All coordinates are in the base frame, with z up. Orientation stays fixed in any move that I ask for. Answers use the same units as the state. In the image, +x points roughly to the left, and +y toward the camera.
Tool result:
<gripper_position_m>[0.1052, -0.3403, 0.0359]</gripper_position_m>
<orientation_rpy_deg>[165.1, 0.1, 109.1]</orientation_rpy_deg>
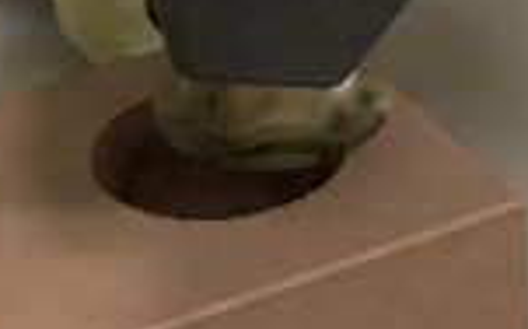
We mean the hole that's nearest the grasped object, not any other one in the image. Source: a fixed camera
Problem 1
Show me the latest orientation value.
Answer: [165.1, 0.1, 109.1]
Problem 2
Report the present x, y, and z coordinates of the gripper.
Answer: [0.1052, -0.3403, 0.0359]
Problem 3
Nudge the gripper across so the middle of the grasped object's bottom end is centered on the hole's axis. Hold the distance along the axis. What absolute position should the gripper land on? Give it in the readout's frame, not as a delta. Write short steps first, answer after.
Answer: Now at [0.1052, -0.3403, 0.0359]
Move by [0.0045, 0.0022, 0.0000]
x: 0.1052 + 0.0045 = 0.1097
y: -0.3403 + 0.0022 = -0.3381
z: 0.0359 + 0.0000 = 0.0359
Answer: [0.1097, -0.3381, 0.0359]
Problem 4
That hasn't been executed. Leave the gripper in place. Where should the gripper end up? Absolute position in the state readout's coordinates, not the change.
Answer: [0.1052, -0.3403, 0.0359]
